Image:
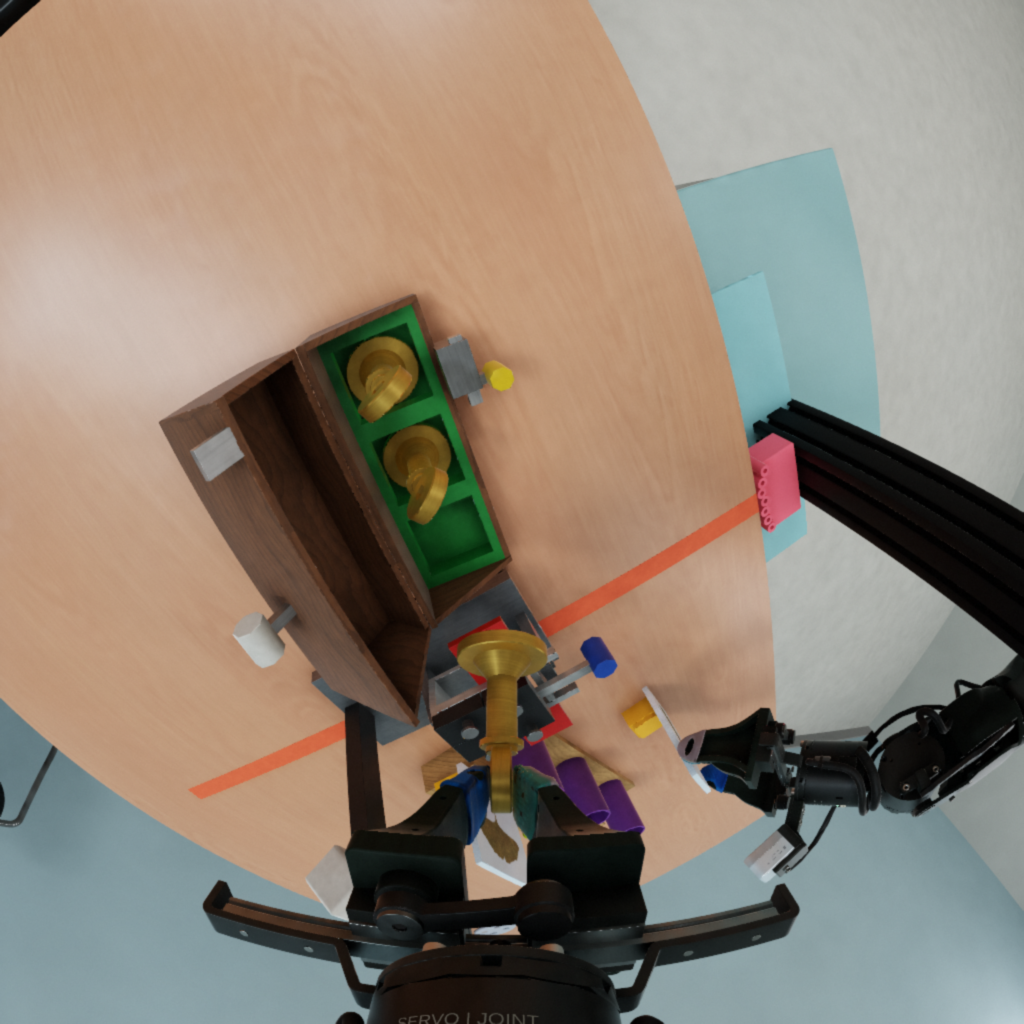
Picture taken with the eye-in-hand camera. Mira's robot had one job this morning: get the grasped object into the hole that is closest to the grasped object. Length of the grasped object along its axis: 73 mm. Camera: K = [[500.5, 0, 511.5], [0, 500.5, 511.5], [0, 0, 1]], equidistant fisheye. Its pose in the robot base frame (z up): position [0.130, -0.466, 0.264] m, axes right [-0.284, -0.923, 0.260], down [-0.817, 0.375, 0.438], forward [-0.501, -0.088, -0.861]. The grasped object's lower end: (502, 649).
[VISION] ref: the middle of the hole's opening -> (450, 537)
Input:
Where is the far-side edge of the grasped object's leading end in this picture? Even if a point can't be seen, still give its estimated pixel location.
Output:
(512, 667)

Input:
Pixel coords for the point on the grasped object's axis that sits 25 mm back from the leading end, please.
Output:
(501, 701)

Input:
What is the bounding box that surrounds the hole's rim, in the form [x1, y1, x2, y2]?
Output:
[404, 494, 493, 576]

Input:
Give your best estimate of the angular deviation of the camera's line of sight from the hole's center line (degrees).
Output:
30

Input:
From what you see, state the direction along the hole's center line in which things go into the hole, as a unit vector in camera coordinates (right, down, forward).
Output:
[-0.26, -0.44, 0.86]

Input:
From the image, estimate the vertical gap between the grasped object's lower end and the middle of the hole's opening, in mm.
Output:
106

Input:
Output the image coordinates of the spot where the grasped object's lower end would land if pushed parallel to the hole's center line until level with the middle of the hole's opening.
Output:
(460, 536)

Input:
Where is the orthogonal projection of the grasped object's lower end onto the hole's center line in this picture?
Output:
(488, 651)

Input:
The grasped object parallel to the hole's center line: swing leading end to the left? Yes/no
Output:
yes

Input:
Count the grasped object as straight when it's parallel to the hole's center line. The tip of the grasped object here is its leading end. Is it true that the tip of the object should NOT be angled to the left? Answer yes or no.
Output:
no

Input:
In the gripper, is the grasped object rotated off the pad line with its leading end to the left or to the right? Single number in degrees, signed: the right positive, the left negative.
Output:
0

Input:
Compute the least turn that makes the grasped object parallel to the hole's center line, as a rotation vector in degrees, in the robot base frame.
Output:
[20, 17, 0]

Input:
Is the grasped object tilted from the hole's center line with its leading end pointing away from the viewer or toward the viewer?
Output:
toward

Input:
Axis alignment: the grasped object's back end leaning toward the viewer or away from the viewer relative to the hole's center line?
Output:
away

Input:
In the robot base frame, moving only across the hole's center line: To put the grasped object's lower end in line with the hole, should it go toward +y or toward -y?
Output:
+y

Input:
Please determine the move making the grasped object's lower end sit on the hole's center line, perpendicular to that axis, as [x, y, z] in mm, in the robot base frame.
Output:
[2.2, 5.8, 0.0]

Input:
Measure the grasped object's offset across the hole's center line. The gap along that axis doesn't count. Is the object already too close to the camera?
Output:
No

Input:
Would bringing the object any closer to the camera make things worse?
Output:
No
